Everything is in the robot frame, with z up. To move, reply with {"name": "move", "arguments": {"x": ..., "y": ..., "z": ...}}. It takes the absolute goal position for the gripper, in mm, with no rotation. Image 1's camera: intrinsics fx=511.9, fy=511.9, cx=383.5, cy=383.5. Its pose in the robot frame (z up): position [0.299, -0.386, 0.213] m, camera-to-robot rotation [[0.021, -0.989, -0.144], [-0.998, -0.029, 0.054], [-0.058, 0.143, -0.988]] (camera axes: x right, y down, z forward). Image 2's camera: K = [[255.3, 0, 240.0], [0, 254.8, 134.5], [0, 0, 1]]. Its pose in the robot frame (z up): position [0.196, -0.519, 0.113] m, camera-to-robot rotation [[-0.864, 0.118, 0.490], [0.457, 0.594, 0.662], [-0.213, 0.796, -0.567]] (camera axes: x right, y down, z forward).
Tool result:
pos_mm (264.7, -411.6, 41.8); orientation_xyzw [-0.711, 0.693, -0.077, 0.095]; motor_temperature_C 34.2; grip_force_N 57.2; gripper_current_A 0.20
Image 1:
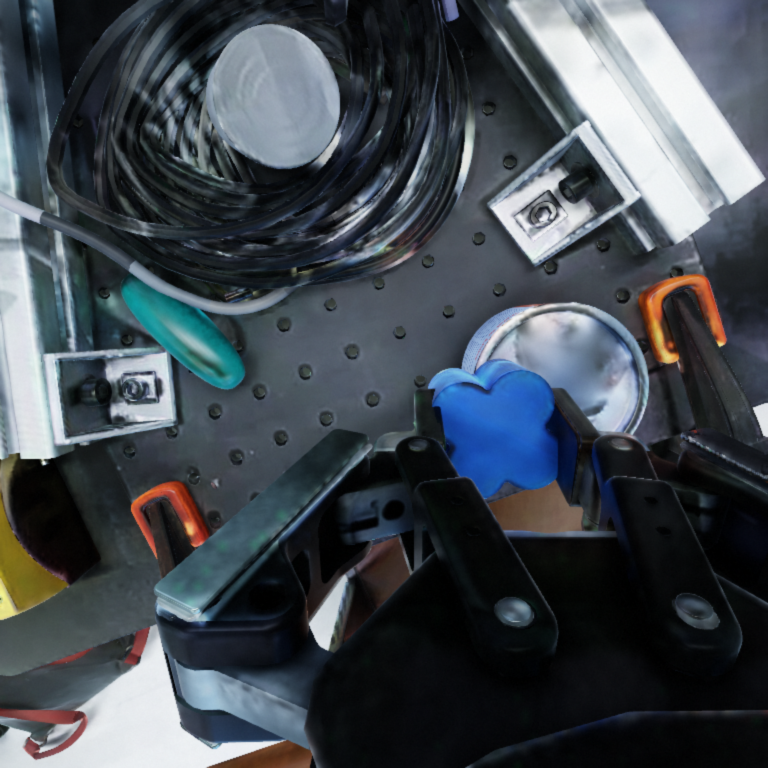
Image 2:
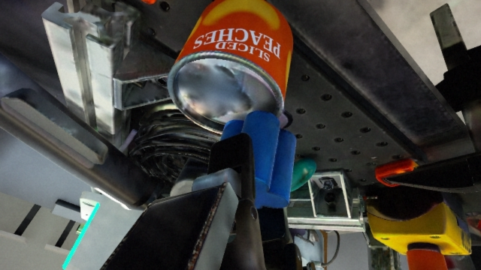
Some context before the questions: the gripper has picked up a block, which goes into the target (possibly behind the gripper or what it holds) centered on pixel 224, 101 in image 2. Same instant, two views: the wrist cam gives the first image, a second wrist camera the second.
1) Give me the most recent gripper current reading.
0.20 A
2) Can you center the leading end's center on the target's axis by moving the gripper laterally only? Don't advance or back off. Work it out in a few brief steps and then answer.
Now at (264.7, -411.6, 41.8)
Move by (8.9, -29.1, 0.0)
x: 264.7 + 8.9 = 273.6
y: -411.6 - 29.1 = -440.7
z: 41.8 + 0.0 = 41.8
=> {"name": "move", "arguments": {"x": 273.6, "y": -440.7, "z": 41.8}}
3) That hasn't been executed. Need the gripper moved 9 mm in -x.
{"name": "move", "arguments": {"x": 255.7, "y": -411.6, "z": 41.8}}
